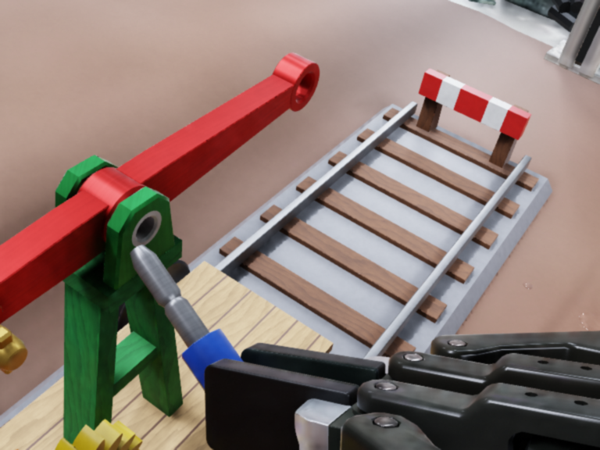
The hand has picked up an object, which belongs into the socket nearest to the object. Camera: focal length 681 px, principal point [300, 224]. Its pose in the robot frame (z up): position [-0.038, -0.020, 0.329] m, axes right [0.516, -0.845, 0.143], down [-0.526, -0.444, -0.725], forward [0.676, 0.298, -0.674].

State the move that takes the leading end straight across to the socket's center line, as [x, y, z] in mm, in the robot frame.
[8.5, -0.4, -1.0]
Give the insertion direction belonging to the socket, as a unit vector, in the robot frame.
[0.05, 1.00, 0.01]
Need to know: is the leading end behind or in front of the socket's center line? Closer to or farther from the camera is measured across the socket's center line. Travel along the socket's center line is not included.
In front
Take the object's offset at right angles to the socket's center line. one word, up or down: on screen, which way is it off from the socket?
down
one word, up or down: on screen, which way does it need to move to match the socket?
up
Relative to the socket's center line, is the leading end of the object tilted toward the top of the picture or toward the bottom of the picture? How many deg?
21° up
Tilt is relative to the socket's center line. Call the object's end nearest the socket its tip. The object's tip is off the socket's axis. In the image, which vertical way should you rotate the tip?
Down
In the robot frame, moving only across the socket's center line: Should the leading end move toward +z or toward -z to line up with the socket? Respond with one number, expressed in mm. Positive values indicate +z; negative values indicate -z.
-1.0
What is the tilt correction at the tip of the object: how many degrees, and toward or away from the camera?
10° away from the camera
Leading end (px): [137, 249]
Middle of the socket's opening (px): [146, 228]
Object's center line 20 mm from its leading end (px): [177, 308]
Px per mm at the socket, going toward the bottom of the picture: 3.5
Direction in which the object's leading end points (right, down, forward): [-0.59, -0.78, 0.21]
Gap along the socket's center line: 4.6 mm
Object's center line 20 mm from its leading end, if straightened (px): [192, 286]
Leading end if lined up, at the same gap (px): [158, 236]
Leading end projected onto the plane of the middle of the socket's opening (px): [124, 241]
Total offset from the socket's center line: 8.5 mm
